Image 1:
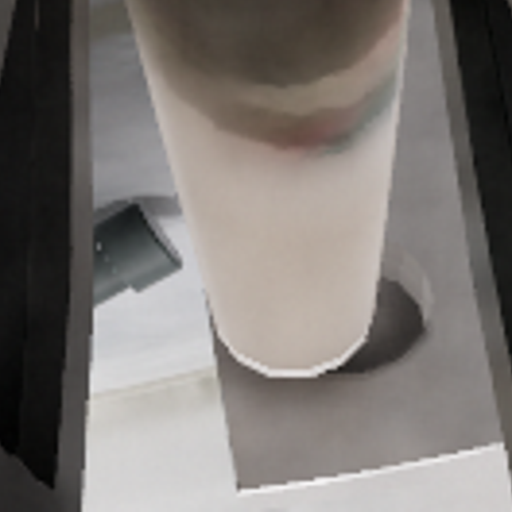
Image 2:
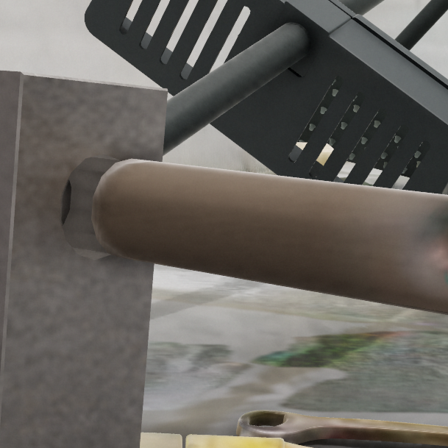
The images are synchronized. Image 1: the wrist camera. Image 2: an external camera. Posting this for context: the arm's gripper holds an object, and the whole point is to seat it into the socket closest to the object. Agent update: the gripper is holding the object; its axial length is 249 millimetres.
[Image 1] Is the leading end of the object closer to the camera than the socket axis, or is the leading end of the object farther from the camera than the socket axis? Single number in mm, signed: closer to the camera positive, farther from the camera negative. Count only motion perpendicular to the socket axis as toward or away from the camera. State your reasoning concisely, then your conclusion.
Image 1: leading end at (293, 309), socket at (348, 302)
Image 2: leading end at (126, 208), socket at (99, 207)
Let g be the gap along the axis, d the offset away from image 1's camera, and s the offset to the right in image 1
s ≈ -8.9 mm
In image 1 it looks -1.0 mm out along the axis: 0.26 g + 0.96 d + 0.07 s = -1.0
In image 2 it looks 7.0 mm out along the axis: 0.72 g - 0.7 s = 7.0
Solving: g = 1.1 mm, d = -0.7 mm
Final answer: 0.7

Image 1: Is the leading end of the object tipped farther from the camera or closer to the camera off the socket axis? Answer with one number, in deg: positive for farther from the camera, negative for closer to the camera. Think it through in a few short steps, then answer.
Leading end at (293, 309)
50 mm back along its center line: (276, 220)
If it were straight, that would be at (278, 219)
The difference has a component of 0.6 px closer to the camera
At about 6.54 px/mm, that's 0.6 / 6.54 = 0.1 mm
Its rear end leans asin(0.1 / 50) = 0° that way
Final answer: 0

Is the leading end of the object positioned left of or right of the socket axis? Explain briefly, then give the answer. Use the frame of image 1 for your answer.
Leading end at (293, 309), socket at (348, 302)
Gap along the axis ≈ 1.0 mm
Pushed straight in, it lands at (293, 310)
Its miss has a component of 55.0 px left
Scale that way ≈ 6.16 px/mm
Offset = 55.0 / 6.16 = 8.9 mm
Final answer: left

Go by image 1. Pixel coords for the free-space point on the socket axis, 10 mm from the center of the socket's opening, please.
(348, 287)

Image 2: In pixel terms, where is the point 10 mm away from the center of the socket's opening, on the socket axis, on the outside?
(127, 211)

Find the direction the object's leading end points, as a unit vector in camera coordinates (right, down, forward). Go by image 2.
[-0.79, -0.14, 0.59]

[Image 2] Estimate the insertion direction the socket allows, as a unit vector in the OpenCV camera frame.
[-0.79, -0.14, 0.60]

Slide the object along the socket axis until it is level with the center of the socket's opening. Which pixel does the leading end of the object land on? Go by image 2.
(123, 208)

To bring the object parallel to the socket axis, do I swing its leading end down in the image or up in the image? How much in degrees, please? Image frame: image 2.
0 degrees
